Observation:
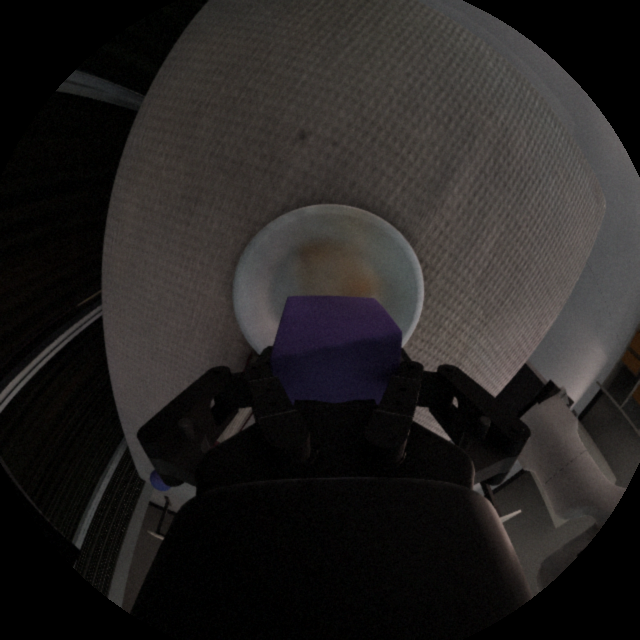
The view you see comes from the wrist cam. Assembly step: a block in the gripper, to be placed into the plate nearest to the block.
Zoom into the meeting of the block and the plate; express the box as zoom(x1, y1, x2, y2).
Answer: zoom(150, 160, 420, 430)
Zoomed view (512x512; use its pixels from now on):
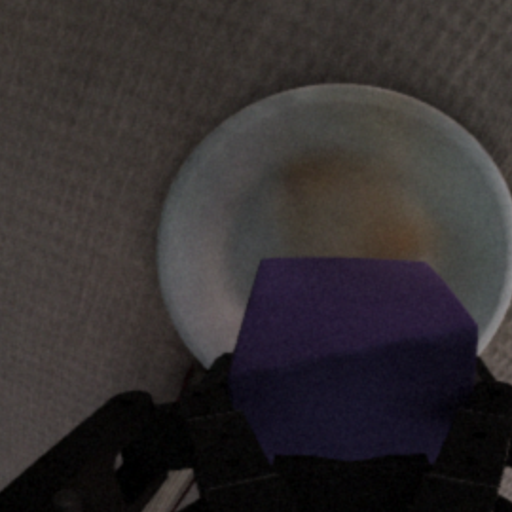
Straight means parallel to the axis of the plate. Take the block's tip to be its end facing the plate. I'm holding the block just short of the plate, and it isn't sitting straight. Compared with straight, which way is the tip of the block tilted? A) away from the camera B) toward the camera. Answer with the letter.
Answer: B
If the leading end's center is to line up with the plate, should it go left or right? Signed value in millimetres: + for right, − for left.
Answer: -1.3
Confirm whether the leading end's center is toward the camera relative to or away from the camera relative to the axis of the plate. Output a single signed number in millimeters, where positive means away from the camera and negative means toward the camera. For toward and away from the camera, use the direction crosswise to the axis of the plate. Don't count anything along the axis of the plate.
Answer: 10.1
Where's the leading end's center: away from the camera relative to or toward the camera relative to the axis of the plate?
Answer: Away
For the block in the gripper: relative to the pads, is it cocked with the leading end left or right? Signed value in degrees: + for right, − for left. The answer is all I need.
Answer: -1
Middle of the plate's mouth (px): (335, 280)
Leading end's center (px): (340, 332)
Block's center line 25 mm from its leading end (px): (342, 370)
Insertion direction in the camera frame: [0.00, -0.47, 0.88]
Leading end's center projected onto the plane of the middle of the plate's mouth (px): (338, 299)
